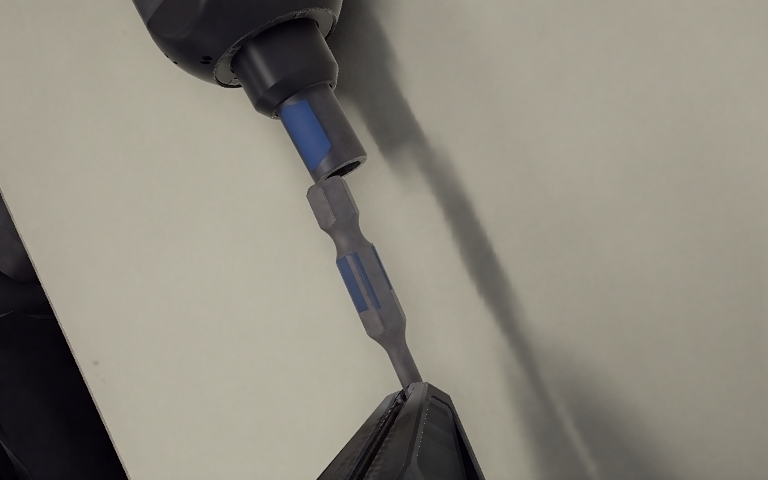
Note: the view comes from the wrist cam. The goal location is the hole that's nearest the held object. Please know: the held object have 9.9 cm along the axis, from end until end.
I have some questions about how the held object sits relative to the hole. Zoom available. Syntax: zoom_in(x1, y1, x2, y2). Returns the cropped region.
zoom_in(210, 100, 450, 340)
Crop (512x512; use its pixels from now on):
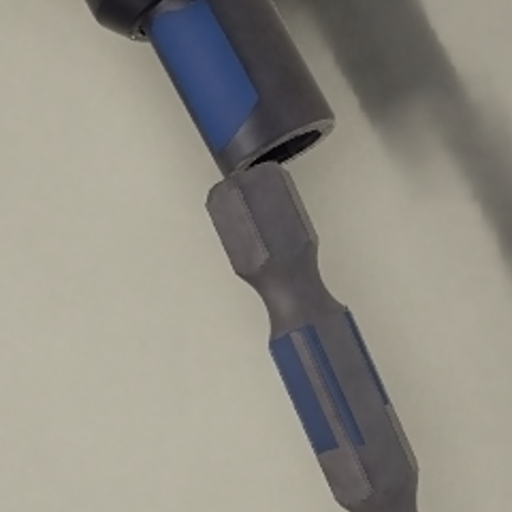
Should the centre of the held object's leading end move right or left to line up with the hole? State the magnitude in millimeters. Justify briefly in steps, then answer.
Leading end at (241, 175), hole at (283, 152)
Gap along the axis ≈ 1.6 mm
Pushed straight in, it lands at (231, 156)
Its miss has a component of 47.3 px left
Scale that way ≈ 12.81 px/mm
Offset = 47.3 / 12.81 = 3.7 mm
Answer: 3.7 mm right
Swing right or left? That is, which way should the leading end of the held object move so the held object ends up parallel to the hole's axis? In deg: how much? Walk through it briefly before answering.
Leading end at (241, 175)
20 mm back along its center line: (349, 418)
If it were straight, that would be at (369, 408)
The difference has a component of 22.5 px left
At about 13.39 px/mm, that's 22.5 / 13.39 = 1.7 mm
Its back end leans asin(1.7 / 20) = 5° that way, so its leading end points right
Answer: 5° left
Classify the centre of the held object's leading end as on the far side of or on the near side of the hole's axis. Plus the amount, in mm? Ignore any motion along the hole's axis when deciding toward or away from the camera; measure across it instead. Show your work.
Leading end at (241, 175), hole at (283, 152)
Gap along the axis ≈ 1.6 mm
Pushed straight in, it lands at (231, 156)
Its miss has a component of 21.2 px to the near side
Scale that way ≈ 2.48 px/mm
Offset = 21.2 / 2.48 = 8.5 mm
Answer: 8.5 mm to the near side
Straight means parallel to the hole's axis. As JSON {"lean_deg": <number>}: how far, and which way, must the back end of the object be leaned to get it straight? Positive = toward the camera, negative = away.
{"lean_deg": 4}
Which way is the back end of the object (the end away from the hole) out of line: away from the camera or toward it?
Away from the camera
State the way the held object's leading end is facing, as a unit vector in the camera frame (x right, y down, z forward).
[-0.40, -0.91, 0.01]
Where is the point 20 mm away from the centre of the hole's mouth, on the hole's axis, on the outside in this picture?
(402, 369)
